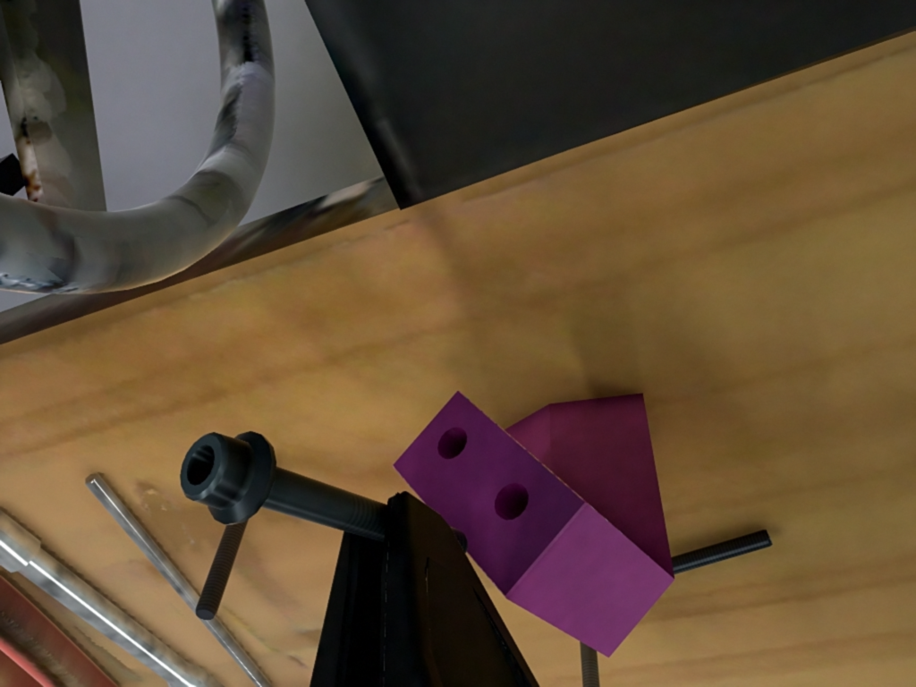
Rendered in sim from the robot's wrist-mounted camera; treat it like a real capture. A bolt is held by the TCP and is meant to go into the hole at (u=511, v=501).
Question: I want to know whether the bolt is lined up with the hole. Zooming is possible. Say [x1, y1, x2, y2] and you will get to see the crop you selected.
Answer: [290, 427, 550, 687]
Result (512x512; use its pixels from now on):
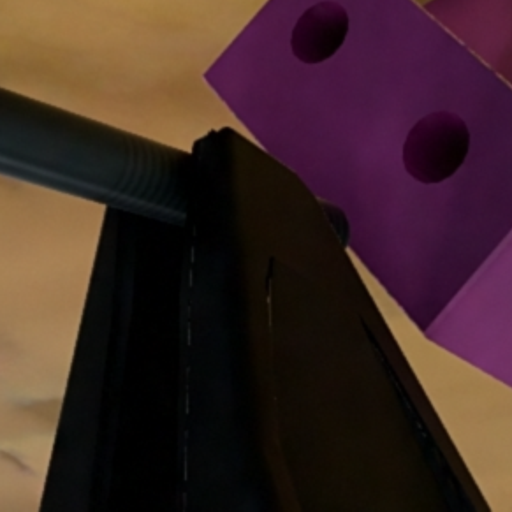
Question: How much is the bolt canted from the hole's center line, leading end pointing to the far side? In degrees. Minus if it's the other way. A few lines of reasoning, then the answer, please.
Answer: If it were straight, the bolt would be seen about 39° from end-on
It's seen about 36° from end-on
Its back end leans 39 - 36 = 3° to the near side, so its leading end points to the far side
Answer: 3
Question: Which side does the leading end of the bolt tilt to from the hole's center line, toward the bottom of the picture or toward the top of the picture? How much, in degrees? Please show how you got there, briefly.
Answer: Leading end at (327, 234)
30 mm back along its center line: (104, 163)
If it were straight, that would be at (117, 105)
The difference has a component of 54.1 px toward the bottom of the picture
At about 13.4 px/mm, that's 54.1 / 13.4 = 4.0 mm
Its back end leans asin(4.0 / 30) = 8° that way, so its leading end points toward the top of the picture
Answer: up, 8 degrees
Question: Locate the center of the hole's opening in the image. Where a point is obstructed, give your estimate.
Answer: (435, 146)
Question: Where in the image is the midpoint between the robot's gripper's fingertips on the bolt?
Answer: (273, 211)
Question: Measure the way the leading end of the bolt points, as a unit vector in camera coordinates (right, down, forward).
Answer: [0.57, 0.38, 0.73]
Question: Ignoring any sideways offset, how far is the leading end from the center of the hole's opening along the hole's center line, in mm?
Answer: 10.6 mm
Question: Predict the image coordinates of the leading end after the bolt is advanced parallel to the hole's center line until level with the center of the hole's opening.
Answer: (387, 271)
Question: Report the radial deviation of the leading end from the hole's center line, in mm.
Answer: 12.8 mm
